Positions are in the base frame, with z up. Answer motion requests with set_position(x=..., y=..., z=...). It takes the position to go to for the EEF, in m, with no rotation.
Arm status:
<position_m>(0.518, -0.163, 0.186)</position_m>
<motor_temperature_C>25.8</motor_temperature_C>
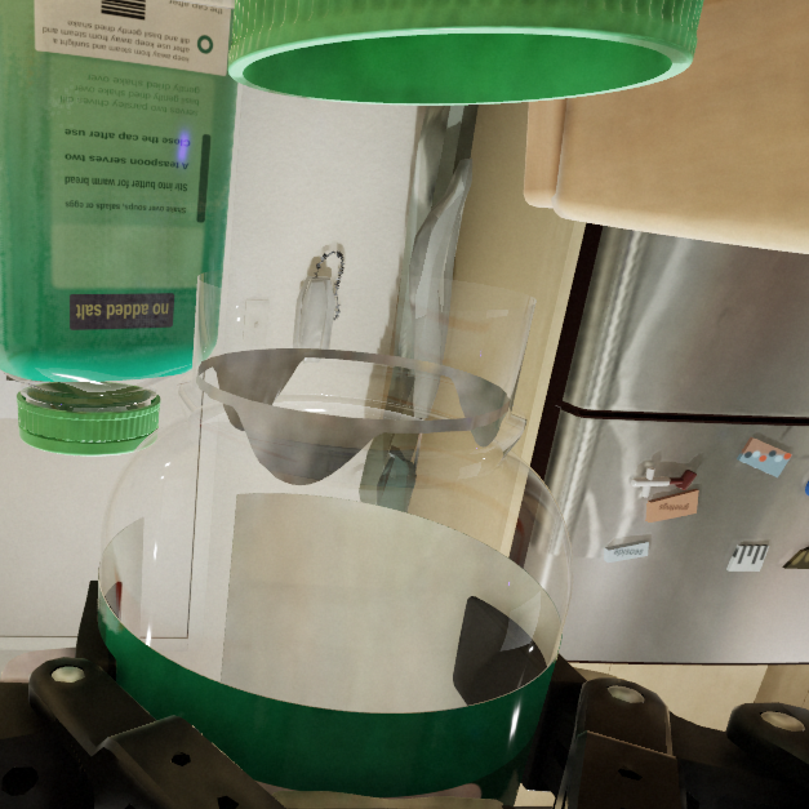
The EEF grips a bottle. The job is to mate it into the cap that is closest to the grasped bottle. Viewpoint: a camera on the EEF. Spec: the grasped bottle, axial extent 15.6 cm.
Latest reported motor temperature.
25.8 C
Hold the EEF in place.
set_position(x=0.518, y=-0.163, z=0.186)
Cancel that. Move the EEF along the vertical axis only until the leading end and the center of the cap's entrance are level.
set_position(x=0.518, y=-0.163, z=0.157)
